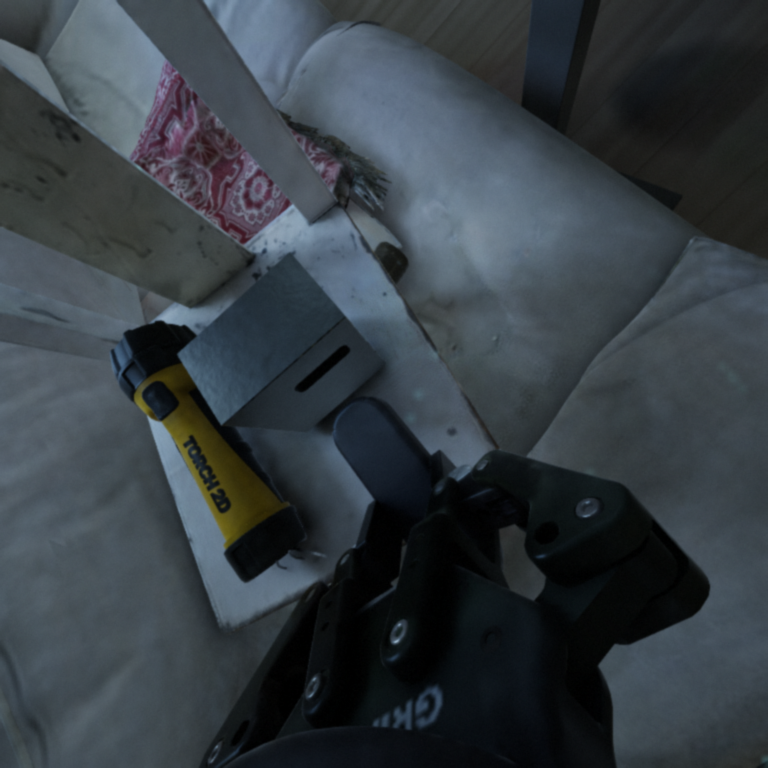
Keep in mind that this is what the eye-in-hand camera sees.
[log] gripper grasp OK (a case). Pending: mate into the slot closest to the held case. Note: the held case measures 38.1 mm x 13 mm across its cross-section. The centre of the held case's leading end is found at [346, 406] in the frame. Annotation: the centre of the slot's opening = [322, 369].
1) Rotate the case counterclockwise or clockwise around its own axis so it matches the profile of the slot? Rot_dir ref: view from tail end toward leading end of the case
clockwise
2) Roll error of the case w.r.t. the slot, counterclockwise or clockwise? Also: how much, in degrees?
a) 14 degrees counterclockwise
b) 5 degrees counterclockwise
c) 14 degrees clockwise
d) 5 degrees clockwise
a
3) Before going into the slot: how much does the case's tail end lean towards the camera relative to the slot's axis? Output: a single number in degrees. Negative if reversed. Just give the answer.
-1
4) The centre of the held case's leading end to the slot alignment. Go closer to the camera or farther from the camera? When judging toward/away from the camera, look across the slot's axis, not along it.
closer
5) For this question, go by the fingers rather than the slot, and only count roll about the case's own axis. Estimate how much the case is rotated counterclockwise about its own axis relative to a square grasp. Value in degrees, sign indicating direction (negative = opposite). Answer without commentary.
5
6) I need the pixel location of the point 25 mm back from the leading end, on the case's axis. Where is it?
[373, 441]
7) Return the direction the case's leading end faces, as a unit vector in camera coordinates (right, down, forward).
[-0.61, -0.74, 0.26]
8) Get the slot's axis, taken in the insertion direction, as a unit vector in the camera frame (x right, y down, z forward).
[-0.62, -0.74, 0.28]
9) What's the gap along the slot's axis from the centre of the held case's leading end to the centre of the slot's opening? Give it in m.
0.0250 m
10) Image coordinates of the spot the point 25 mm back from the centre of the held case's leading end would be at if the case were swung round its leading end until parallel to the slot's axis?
[374, 440]
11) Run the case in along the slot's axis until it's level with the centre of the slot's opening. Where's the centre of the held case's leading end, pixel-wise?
[321, 373]
